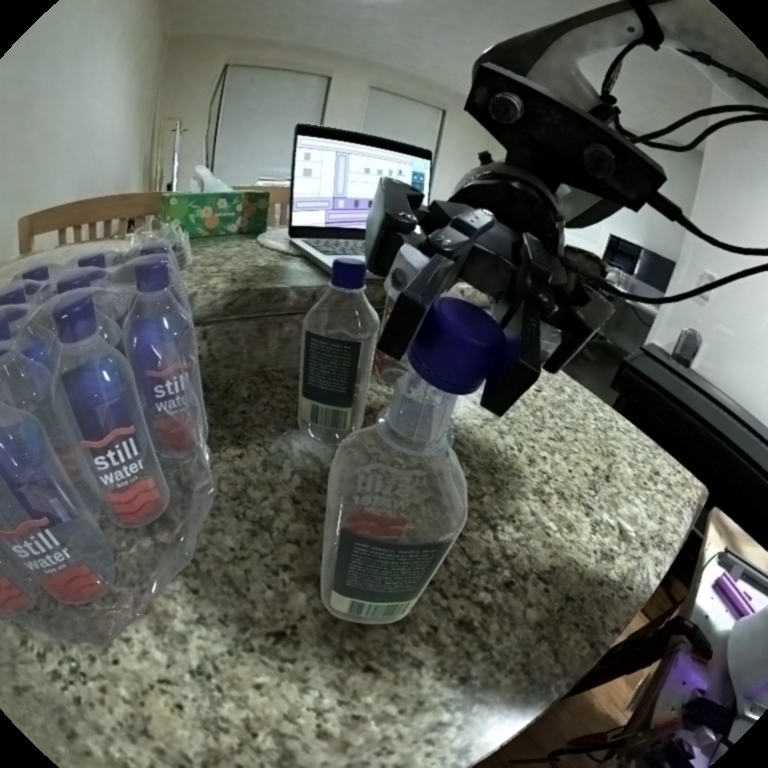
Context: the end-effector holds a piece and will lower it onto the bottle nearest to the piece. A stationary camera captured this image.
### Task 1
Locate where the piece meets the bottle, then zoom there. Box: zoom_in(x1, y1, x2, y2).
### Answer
zoom_in(350, 260, 540, 450)
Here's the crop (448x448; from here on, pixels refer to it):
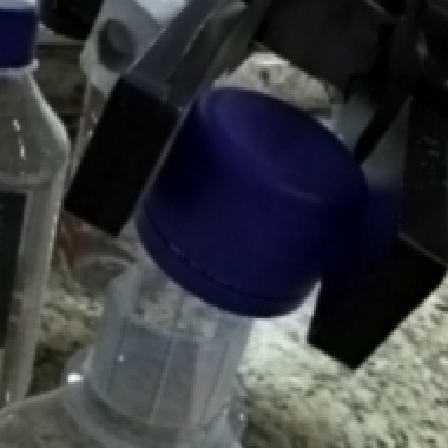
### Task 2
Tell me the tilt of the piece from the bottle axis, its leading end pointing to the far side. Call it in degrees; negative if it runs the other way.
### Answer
8
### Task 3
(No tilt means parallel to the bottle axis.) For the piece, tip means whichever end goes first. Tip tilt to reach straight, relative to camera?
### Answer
8° toward the camera.
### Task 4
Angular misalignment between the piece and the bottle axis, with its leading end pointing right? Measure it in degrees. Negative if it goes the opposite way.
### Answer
-12
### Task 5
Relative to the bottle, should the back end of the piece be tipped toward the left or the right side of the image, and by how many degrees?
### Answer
Toward the left side, 12 degrees
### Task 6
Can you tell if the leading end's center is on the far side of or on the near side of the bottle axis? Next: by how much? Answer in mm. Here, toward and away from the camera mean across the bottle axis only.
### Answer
near side, 1.9 mm
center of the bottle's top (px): (181, 301)
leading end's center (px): (223, 246)
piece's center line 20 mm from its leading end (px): (285, 141)
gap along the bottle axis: 12.2 mm
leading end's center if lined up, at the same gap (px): (200, 234)
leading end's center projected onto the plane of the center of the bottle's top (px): (203, 313)
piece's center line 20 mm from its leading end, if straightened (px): (258, 123)
